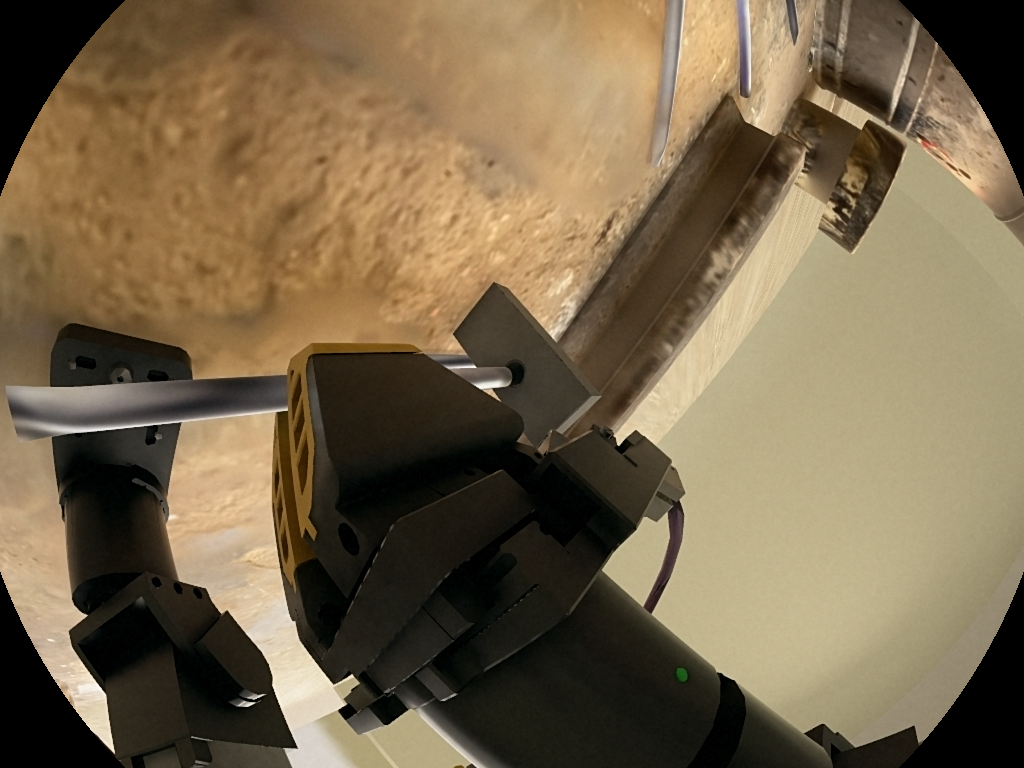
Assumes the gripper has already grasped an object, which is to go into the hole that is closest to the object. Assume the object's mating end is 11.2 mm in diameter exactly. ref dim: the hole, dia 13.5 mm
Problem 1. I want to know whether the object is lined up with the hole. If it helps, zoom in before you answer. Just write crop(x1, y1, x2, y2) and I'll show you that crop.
crop(460, 330, 560, 430)
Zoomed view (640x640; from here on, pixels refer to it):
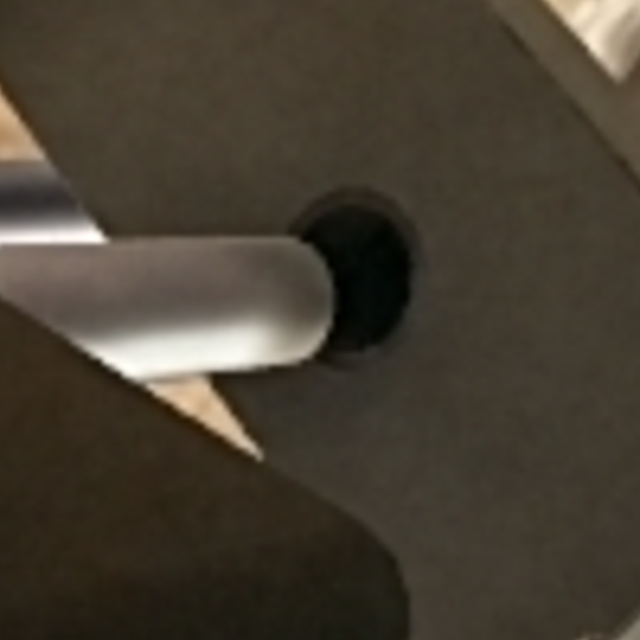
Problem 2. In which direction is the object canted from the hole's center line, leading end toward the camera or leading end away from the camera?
away
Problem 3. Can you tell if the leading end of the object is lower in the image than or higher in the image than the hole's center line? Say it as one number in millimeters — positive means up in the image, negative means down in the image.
-2.4
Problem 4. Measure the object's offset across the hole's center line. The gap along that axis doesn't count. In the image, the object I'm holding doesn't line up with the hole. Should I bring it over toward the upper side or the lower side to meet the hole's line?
upper
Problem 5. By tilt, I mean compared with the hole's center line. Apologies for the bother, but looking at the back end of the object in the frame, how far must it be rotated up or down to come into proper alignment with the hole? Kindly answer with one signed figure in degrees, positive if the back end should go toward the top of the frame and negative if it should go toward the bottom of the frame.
+5°
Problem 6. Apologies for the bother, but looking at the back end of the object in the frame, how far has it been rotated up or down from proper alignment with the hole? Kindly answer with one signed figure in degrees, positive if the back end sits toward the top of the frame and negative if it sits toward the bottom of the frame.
-5°
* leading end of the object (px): (280, 299)
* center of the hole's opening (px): (349, 278)
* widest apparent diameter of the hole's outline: 148 px
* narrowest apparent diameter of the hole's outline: 123 px
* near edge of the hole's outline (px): (413, 284)
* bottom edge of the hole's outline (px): (342, 353)
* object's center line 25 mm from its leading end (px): (110, 311)
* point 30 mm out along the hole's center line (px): (148, 258)
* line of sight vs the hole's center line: 33°
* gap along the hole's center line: 10.4 mm
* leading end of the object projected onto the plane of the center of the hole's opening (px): (344, 305)
